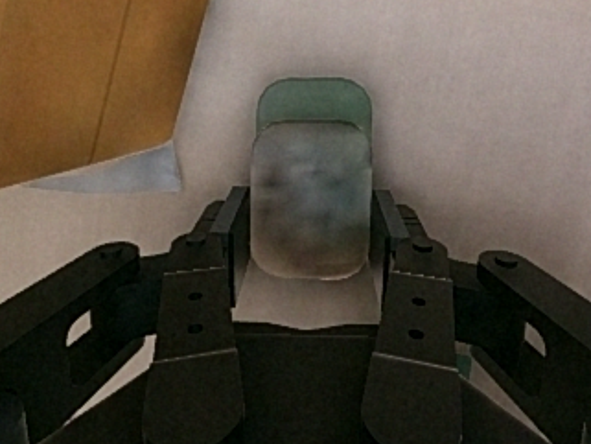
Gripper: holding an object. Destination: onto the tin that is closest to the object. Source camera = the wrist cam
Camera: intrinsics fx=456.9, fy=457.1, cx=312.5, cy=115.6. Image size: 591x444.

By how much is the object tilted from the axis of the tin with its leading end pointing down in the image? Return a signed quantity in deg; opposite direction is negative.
0

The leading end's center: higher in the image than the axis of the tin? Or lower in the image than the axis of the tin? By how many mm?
12.7 mm lower

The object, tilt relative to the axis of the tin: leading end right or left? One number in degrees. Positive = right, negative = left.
-1

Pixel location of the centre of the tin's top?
(312, 156)

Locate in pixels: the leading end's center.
(310, 198)

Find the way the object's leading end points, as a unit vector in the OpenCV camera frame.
[0.01, -0.13, 0.99]

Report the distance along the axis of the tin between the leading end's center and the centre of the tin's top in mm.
Hard to tell when looking along the axis: probably 0 to 16 mm. A look from the side would help.

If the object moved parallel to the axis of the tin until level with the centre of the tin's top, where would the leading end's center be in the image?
(310, 193)
